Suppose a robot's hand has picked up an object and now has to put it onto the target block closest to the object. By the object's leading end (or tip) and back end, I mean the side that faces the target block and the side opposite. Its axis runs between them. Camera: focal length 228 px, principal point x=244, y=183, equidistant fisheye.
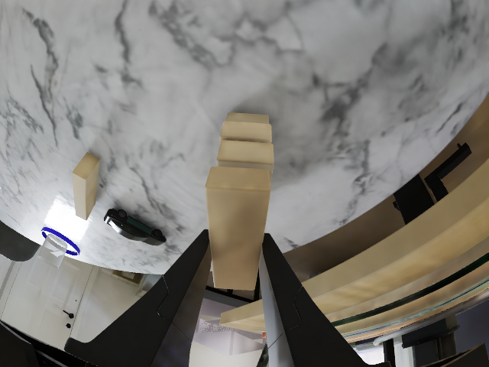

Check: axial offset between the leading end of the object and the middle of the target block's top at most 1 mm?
no

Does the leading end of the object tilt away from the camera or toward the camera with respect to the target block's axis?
away

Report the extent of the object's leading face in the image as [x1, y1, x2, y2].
[210, 165, 269, 270]

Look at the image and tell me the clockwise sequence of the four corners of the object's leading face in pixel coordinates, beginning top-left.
x=210, y=165, x=269, y=168, x=254, y=270, x=216, y=268

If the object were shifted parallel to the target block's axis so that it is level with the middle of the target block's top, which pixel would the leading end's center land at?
x=239, y=209

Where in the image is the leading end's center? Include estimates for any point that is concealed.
x=237, y=230

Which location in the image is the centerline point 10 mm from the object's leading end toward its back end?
x=236, y=245

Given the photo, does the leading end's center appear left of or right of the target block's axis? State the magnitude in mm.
1.9 mm left

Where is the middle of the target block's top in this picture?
x=242, y=213

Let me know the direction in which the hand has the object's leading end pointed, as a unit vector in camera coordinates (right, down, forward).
[0.03, -0.58, 0.82]

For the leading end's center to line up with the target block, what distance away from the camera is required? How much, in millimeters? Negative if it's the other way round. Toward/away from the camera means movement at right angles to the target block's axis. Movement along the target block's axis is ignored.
2.8

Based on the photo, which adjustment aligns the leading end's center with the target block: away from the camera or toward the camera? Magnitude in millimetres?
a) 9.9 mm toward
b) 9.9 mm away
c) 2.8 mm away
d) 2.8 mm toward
c
